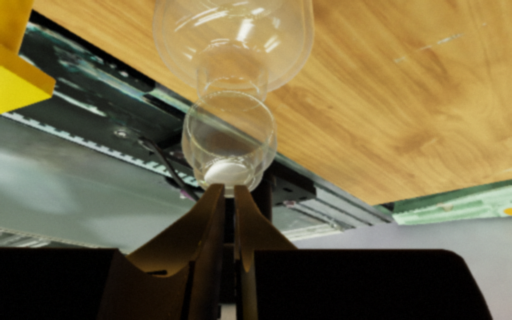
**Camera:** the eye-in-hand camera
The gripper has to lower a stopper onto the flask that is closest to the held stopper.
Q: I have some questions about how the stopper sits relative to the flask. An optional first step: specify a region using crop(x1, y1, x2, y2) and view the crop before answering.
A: crop(100, 40, 300, 240)
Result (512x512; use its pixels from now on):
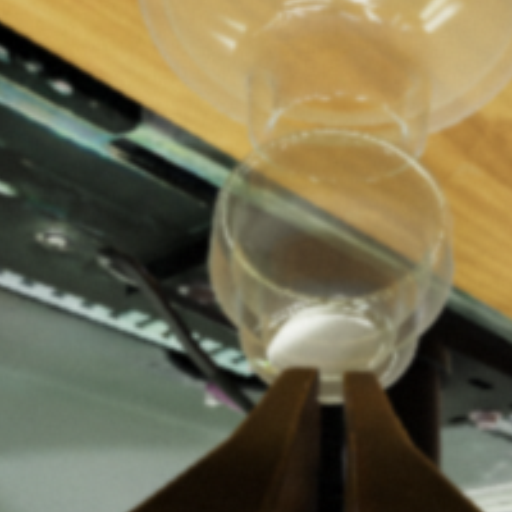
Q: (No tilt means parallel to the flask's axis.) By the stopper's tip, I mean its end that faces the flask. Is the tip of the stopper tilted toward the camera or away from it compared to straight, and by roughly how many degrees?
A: Away from the camera, 22°
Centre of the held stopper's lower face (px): [334, 223]
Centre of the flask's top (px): [337, 143]
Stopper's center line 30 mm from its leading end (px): [327, 355]
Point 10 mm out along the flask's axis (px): [335, 194]
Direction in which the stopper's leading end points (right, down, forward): [-0.02, -0.69, 0.72]
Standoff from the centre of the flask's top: 15.1 mm
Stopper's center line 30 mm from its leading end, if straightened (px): [327, 396]
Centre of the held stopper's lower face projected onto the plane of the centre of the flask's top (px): [336, 146]
